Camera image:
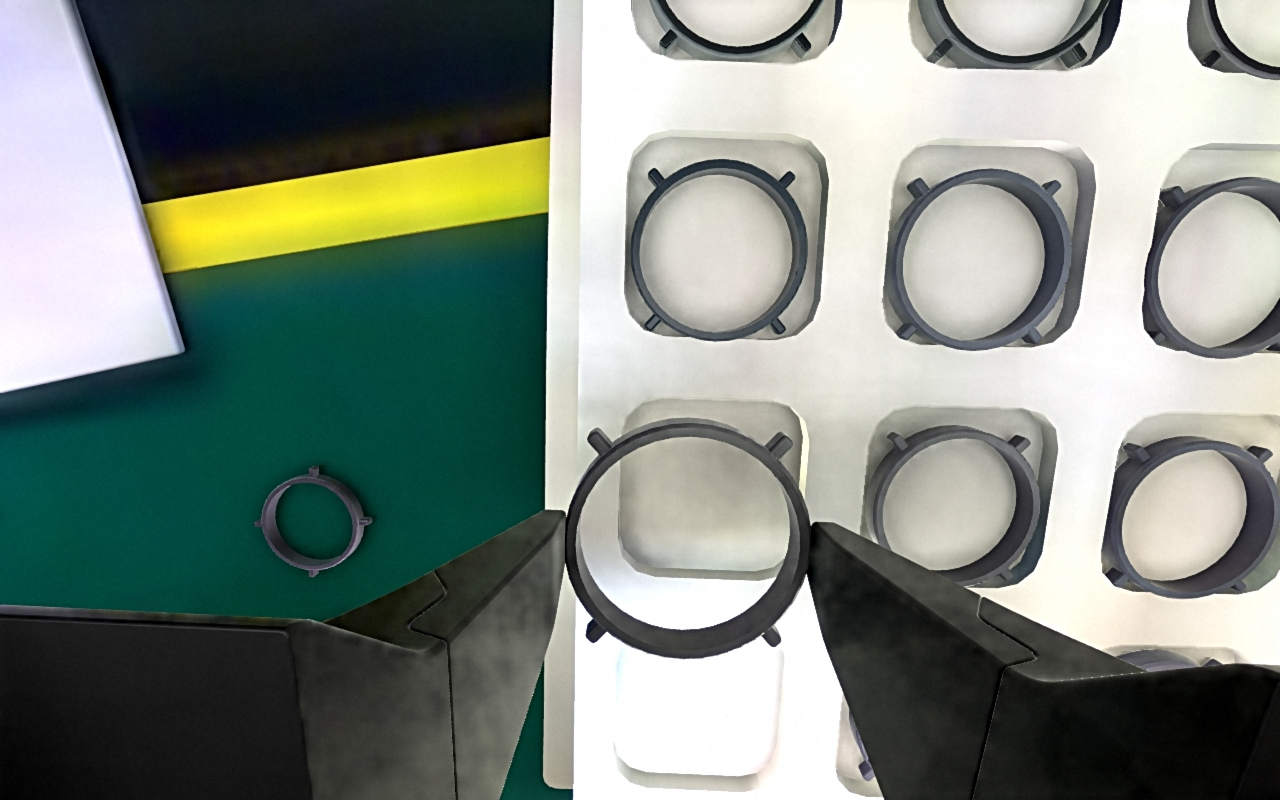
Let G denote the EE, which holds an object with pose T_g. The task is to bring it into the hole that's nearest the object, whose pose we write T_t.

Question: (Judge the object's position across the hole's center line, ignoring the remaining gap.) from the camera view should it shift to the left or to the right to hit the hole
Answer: to the right
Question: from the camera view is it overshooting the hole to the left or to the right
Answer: to the left
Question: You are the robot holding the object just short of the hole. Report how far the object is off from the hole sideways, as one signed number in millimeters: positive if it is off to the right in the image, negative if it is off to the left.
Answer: -8.6 mm
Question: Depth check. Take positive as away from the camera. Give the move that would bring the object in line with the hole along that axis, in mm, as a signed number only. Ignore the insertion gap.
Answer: +9.3
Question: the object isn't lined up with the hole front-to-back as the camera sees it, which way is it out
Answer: forward, toward the camera
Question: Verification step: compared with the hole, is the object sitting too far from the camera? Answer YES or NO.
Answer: NO
